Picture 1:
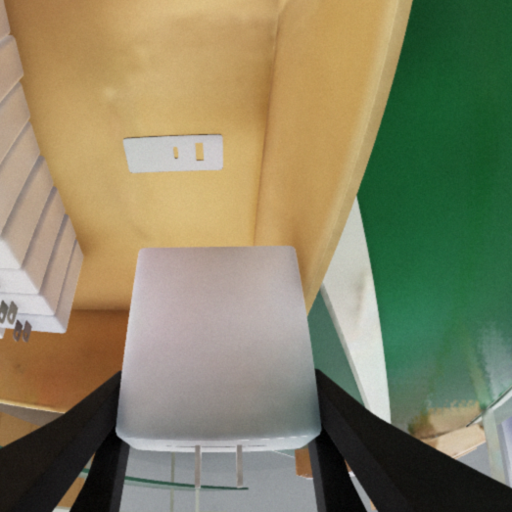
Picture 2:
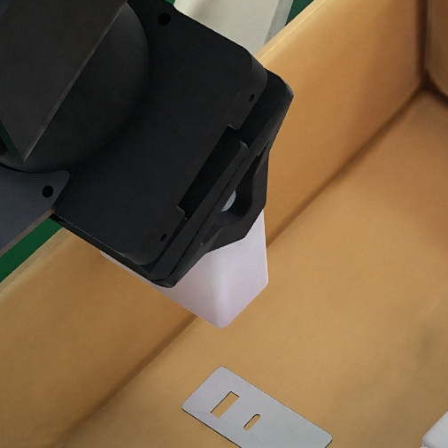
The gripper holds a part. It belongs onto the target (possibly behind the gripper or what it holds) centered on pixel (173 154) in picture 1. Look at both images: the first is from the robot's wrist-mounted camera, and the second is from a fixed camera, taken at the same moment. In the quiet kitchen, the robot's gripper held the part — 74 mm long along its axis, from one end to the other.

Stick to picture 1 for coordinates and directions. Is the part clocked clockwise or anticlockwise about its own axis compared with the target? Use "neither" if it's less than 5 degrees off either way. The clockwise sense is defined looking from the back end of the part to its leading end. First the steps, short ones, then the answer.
Across its leading end, its midline runs from (143, 269) to (291, 267)
Matched to the target, that would run from (143, 269) to (291, 267)
So it's rolled about 0°
=> neither
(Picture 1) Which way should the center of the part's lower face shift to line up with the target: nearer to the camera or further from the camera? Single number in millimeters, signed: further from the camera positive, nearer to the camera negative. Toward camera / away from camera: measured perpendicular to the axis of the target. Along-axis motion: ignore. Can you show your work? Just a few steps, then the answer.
Picture 1: leading end at (217, 268), target at (173, 154)
Picture 2: leading end at (183, 266), target at (256, 422)
Let g be the gap along the axis, d the offset away from picture 1's camera, and s the offset to the right in picture 1
s ≈ 20.7 mm
In picture 1 it looks 38.3 mm out along the axis: 0.6 g + 0.8 d - 0.07 s = 38.3
In picture 2 it looks -19.7 mm across the axis (right is positive): 0.75 d - 0.67 s = -19.7
Solving: g = 76.6 mm, d = -7.8 mm
=> +7.8
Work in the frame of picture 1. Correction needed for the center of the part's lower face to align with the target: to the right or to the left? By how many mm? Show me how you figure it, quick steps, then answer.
Leading end at (217, 268), target at (173, 154)
Gap along the axis ≈ 77.3 mm
Pushed straight on, it lands at (214, 143)
Its miss has a component of 40.5 px to the right
Scale that way ≈ 1.96 px/mm
Offset = 40.5 / 1.96 = 20.7 mm
=> left, 20.7 mm
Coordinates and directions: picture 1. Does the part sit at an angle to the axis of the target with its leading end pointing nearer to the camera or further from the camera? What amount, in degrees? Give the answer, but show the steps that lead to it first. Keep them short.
If it were straight, the part would be seen about 54° from end-on
It's seen about 54° from end-on
Its back end leans 54 - 54 = 0°
=> 0 degrees
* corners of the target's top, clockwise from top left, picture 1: (121, 138), (222, 134), (223, 170), (129, 173)
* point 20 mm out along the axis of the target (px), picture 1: (170, 179)
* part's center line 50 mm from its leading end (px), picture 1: (218, 407)
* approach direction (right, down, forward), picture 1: [0.01, -0.76, 0.65]
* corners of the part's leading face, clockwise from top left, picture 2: (96, 251), (146, 203), (272, 280), (221, 332)
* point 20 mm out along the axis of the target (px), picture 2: (254, 388)
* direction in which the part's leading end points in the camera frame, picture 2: [0.05, 0.64, 0.77]
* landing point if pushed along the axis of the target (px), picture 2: (198, 402)
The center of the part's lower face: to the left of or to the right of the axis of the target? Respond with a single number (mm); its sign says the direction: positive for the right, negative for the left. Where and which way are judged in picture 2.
-19.5
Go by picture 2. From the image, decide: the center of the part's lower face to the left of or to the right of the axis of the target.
left
